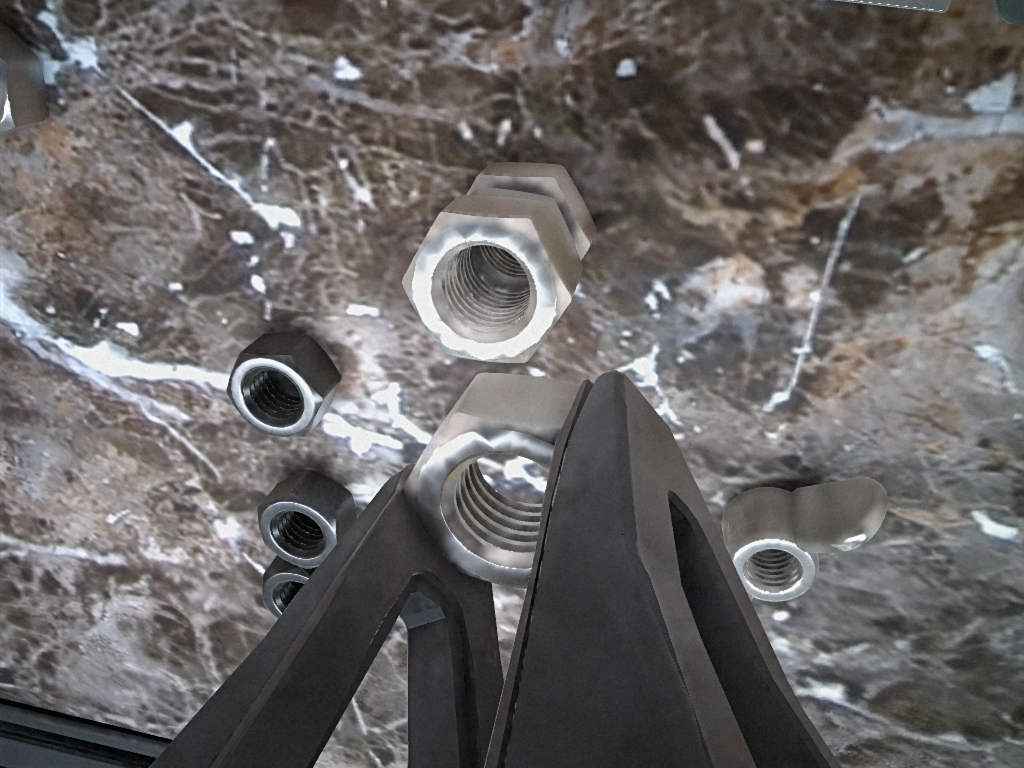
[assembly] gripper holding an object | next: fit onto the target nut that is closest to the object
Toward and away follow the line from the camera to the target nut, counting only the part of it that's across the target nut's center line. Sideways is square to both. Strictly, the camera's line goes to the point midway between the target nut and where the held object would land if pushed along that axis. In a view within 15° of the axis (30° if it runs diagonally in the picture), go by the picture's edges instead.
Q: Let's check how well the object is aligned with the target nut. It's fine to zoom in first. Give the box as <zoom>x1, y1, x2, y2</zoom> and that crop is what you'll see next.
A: <zoom>340, 60, 900, 620</zoom>
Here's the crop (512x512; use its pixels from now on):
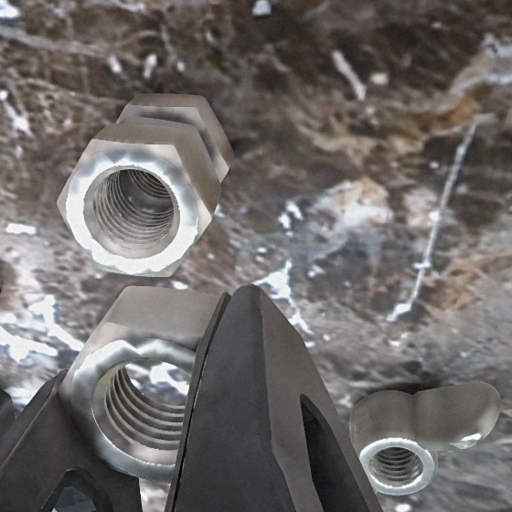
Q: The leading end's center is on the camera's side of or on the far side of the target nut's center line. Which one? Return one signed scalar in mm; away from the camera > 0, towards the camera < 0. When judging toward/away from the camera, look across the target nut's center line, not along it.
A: 6
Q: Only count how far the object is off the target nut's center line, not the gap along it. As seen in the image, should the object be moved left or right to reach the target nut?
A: Left
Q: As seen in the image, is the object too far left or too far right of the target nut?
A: Too far right
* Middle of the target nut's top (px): (130, 213)
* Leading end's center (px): (174, 360)
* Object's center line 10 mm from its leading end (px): (158, 402)
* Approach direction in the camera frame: [0.21, -0.47, 0.86]
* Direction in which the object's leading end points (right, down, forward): [0.22, -0.46, 0.86]
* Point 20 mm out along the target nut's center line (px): (96, 264)
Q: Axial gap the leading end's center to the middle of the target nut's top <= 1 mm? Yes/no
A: No
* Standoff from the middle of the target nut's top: 24 mm
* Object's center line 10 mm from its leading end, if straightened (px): (159, 402)
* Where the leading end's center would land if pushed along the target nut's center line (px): (200, 285)
